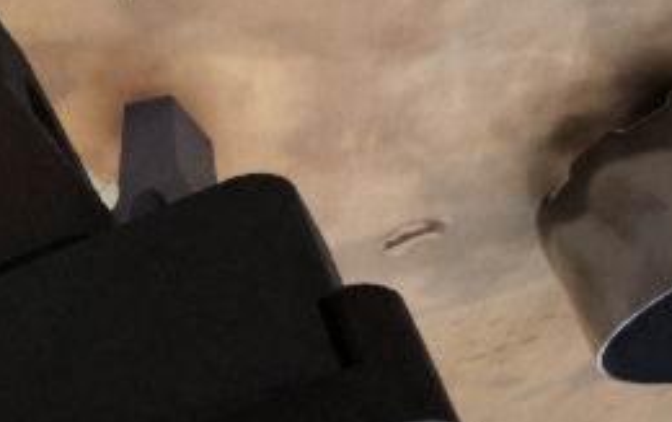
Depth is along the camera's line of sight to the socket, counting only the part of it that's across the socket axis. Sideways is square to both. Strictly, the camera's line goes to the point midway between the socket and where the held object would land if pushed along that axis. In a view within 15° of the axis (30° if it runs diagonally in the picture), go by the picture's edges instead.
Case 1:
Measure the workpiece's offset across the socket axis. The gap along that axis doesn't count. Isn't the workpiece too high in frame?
No
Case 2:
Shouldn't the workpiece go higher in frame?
Yes
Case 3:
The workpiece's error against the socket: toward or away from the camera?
Away
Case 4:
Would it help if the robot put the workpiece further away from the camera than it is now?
No
